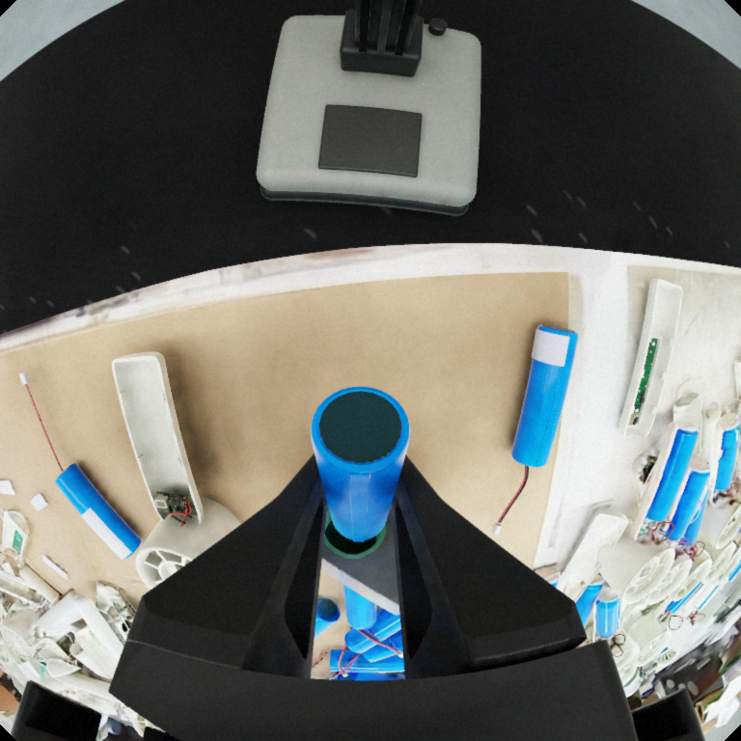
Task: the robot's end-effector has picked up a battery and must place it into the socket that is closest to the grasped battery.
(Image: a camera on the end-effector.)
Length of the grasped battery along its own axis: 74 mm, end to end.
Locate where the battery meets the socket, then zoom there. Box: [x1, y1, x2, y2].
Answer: [250, 380, 430, 560]
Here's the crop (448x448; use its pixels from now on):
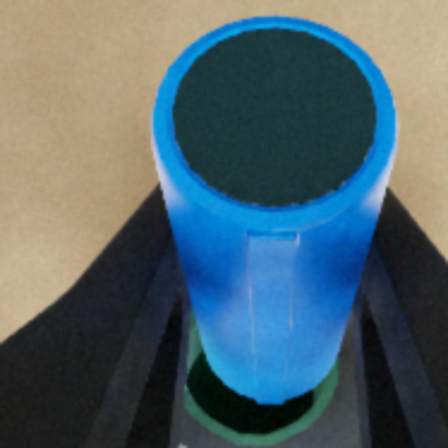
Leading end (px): (271, 339)
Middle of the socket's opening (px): (255, 364)
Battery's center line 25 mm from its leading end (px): (271, 292)
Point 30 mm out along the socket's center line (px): (266, 304)
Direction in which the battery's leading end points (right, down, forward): [-0.03, 0.62, 0.78]
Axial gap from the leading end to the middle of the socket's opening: 0.0014 m
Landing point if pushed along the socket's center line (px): (270, 341)
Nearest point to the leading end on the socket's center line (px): (255, 361)
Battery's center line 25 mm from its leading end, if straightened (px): (283, 286)
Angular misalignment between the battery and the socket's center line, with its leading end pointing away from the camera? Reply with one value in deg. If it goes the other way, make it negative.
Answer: 2
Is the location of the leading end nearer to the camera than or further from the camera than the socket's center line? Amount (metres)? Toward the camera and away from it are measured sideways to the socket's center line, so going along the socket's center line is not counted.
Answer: 0.0044 m further
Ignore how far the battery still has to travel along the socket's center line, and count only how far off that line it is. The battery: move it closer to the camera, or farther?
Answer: Closer
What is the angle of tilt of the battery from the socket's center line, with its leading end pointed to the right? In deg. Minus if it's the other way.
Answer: 3
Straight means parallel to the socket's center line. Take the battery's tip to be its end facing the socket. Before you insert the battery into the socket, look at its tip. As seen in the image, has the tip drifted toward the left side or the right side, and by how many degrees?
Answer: The right side, 3 degrees
